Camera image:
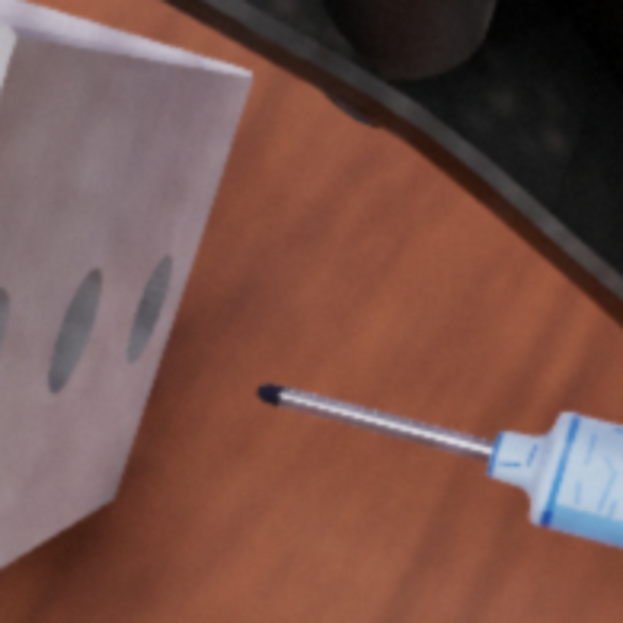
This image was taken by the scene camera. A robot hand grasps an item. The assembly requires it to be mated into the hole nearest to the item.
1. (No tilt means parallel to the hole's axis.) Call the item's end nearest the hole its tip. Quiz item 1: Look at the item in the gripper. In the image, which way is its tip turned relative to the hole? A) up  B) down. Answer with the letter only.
B
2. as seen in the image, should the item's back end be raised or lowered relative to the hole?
it should be lowered.
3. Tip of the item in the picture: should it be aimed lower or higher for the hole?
higher
